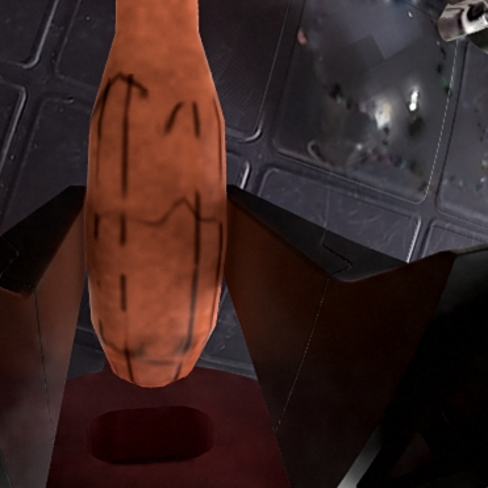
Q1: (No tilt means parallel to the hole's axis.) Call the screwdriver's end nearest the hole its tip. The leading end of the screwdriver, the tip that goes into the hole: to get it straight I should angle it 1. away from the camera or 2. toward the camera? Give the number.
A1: 2
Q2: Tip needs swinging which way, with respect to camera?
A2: Toward the camera.
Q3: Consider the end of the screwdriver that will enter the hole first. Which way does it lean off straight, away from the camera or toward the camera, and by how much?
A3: Away from the camera, 8°
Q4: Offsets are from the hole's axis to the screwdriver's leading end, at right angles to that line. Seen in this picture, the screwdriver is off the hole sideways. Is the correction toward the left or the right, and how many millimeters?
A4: Toward the left, 0.6 mm
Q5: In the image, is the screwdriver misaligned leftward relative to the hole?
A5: No
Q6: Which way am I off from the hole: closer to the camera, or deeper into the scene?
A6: Deeper into the scene.
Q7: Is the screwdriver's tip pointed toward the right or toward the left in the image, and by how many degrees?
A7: Toward the left, 3°
